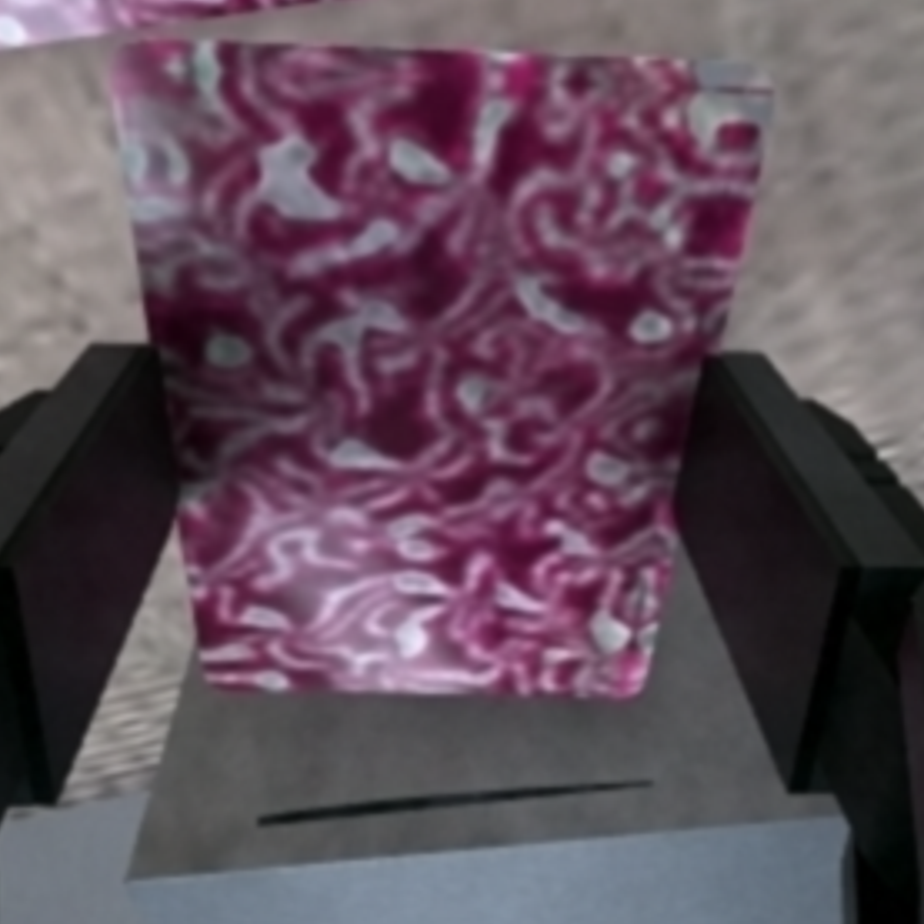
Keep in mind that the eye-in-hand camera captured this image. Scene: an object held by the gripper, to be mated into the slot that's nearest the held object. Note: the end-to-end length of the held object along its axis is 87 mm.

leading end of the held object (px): (425, 693)
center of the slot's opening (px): (453, 799)
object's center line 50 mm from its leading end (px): (435, 397)
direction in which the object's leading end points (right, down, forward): [-0.05, 0.87, 0.50]
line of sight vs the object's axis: 34.8°
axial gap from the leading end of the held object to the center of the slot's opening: 24.9 mm
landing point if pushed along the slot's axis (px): (452, 797)
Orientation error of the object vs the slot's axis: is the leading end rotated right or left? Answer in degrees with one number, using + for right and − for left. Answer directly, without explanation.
-10.3
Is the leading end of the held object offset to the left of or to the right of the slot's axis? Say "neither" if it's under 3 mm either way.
neither
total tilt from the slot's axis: 10.7°
